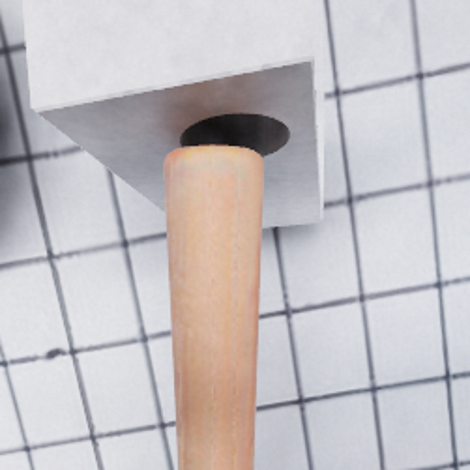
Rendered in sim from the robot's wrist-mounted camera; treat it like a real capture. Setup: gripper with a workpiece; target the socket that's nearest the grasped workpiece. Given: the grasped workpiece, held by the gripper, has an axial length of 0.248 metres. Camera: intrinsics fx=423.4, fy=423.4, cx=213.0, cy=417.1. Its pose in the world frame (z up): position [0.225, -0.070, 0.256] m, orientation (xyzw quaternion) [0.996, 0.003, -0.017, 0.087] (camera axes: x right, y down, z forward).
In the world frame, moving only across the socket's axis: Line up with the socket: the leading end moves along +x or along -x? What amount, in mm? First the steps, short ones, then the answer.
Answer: Move right ≈ 5.9 mm, along [1.00, 0.02, 0.00]
Move farther from the camera ≈ 5.0 mm, along [0.00, 0.00, -1.00]
x: 5.9 × 1.0 + 5.0 × 0.0 = 5.9 mm
=> +x, 5.9 mm
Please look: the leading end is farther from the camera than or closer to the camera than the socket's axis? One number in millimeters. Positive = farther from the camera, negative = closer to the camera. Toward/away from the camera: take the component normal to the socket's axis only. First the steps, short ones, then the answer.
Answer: Leading end at [212, 151], socket at [234, 140]
Gap along the axis ≈ 4.5 mm
Pushed straight in, it lands at [212, 132]
Its miss has a component of 8.8 px closer to the camera
Scale that way ≈ 1.77 px/mm
Offset = 8.8 / 1.77 = 5.0 mm
=> -5.0
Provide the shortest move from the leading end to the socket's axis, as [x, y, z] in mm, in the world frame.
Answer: [5.9, 0.1, -5.0]
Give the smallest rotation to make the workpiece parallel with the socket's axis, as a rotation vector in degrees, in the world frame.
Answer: [-13, 0, 1]
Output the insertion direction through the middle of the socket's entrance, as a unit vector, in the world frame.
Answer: [-0.02, 1.00, 0.00]
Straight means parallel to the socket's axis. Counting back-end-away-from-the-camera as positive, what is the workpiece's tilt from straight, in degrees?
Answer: 13 degrees
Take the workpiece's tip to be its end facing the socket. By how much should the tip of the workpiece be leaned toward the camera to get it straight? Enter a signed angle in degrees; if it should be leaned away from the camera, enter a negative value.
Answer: -13°
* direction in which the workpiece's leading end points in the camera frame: [-0.01, -0.92, -0.39]
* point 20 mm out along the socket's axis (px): [235, 217]
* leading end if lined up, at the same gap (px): [234, 158]
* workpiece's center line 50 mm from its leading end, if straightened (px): [216, 340]
